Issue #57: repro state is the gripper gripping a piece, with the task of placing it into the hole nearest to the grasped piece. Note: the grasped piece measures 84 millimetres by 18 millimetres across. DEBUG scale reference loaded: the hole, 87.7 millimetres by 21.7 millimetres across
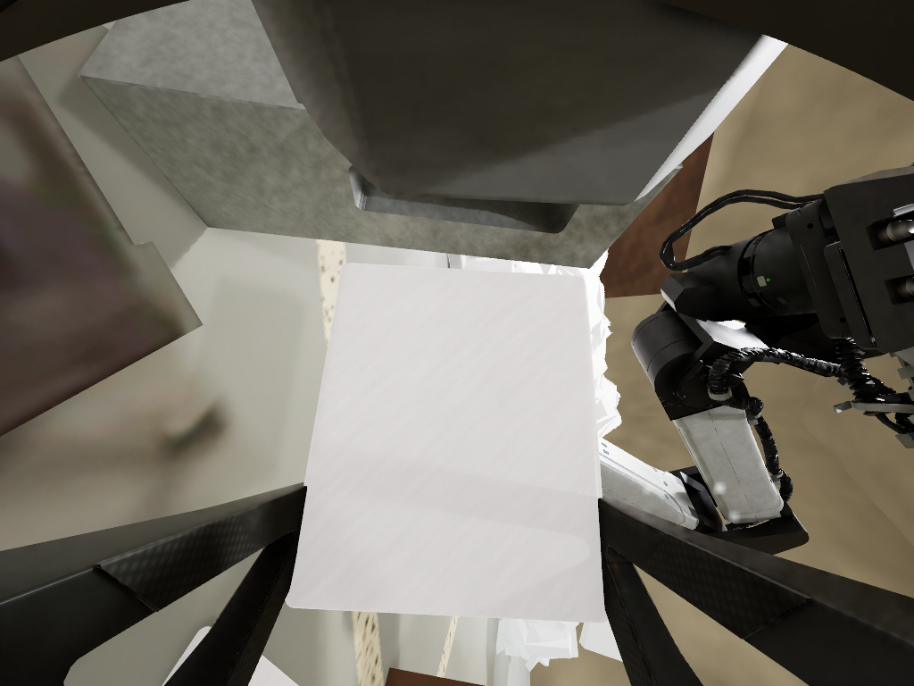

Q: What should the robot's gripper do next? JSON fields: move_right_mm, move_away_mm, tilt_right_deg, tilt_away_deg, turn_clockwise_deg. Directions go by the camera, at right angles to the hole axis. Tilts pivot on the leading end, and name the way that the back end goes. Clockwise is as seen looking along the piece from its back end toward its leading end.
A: {"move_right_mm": 0.2, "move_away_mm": -2.2, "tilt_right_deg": 1, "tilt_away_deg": -4, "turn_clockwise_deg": 6}
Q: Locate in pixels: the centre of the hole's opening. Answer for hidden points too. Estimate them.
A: (466, 203)
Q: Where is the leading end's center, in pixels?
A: (463, 278)
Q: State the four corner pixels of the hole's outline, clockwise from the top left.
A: (346, 163), (585, 196), (560, 234), (356, 209)
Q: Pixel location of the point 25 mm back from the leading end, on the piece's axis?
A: (460, 344)
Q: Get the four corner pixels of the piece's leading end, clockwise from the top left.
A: (341, 259), (587, 273), (569, 295), (355, 283)
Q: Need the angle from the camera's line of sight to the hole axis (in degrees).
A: 45
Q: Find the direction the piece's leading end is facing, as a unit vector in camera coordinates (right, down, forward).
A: [0.05, -0.96, 0.29]
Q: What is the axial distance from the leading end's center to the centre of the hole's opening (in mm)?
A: 33.2
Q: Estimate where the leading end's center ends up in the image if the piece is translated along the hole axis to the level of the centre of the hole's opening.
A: (465, 207)
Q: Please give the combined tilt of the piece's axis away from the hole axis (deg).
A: 5
